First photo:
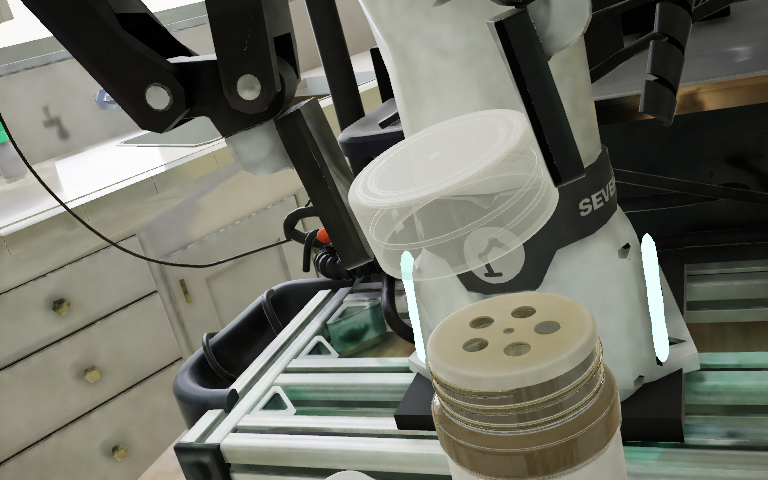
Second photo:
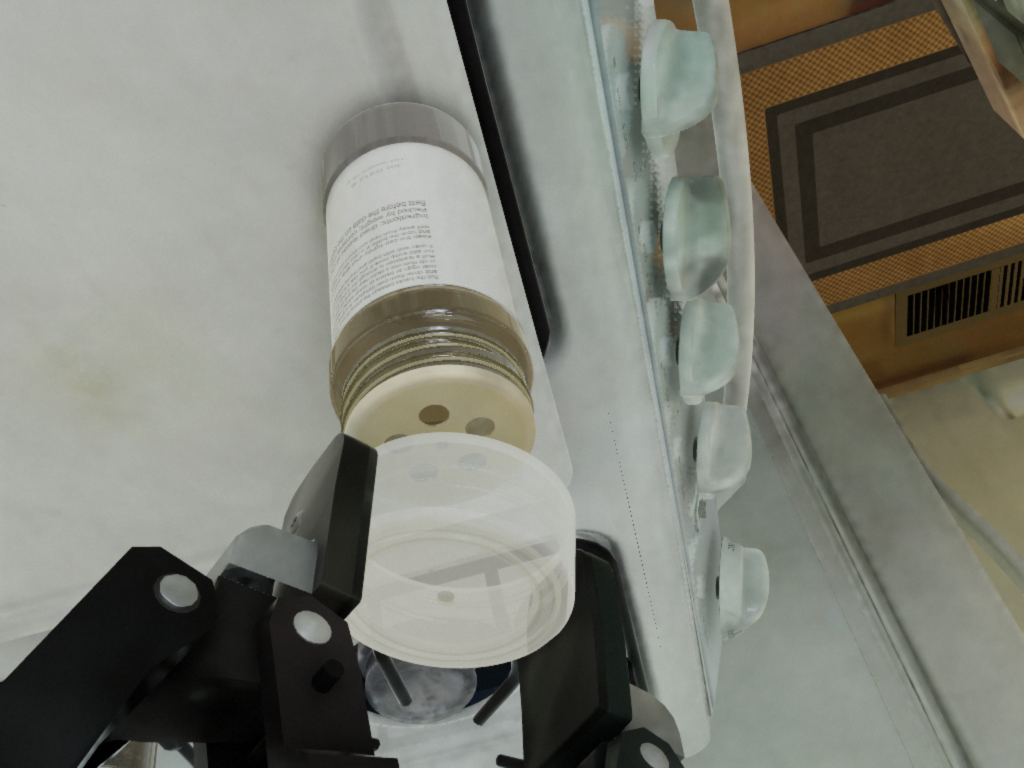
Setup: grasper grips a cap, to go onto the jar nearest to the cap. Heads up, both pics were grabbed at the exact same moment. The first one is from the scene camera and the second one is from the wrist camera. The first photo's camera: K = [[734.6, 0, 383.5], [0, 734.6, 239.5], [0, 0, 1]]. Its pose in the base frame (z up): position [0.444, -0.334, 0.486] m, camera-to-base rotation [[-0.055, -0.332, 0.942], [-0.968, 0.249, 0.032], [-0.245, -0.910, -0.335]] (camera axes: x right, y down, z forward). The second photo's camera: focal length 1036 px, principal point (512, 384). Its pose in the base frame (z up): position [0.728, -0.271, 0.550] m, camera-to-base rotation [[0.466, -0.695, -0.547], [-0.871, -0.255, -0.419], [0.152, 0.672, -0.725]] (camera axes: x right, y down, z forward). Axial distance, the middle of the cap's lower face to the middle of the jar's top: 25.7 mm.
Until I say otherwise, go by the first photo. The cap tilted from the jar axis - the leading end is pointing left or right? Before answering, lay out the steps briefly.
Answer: Leading end at (465, 223)
10 mm back along its center line: (449, 186)
If it were straight, that would be at (456, 182)
The difference has a component of 7.6 px left
At about 4.47 px/mm, that's 7.6 / 4.47 = 1.7 mm
Its rear end leans asin(1.7 / 10) = 10° that way, so its leading end points right
=> right

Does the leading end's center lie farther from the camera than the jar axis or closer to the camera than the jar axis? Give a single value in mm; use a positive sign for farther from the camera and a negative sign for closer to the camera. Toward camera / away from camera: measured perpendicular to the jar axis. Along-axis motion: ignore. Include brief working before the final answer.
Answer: The first photo: leading end at (465, 223), jar at (508, 330)
The second photo: leading end at (454, 517), jar at (441, 445)
Let g be the gap along the axis, d the offset away from the first photo's camera, and s the offset to the right in the first photo
s ≈ -4.2 mm
In the first photo it looks 25.6 mm out along the axis: 0.88 g + 0.48 d + 0.01 s = 25.6
In the second photo it looks 13.2 mm out along the axis: 0.72 g - 0.55 d + 0.42 s = 13.2
Solving: g = 25.7 mm, d = 6.4 mm
=> 6.4

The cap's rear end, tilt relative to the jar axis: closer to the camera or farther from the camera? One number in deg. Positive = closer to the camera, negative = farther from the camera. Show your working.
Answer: Leading end at (465, 223)
10 mm back along its center line: (449, 186)
If it were straight, that would be at (456, 182)
The difference has a component of 1.3 px closer to the camera
At about 1.28 px/mm, that's 1.3 / 1.28 = 1.0 mm
Its rear end leans asin(1.0 / 10) = 6° that way, so its leading end points farther from the camera
=> 6
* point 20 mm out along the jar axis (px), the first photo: (491, 252)
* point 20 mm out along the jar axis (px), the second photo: (452, 520)
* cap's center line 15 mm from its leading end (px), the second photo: (447, 584)
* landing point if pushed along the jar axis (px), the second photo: (440, 418)
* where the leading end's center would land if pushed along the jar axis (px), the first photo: (487, 320)

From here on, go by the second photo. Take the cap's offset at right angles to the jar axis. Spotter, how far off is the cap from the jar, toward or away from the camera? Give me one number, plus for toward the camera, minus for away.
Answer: +7.7 mm

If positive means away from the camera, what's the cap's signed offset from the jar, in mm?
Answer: -7.7 mm
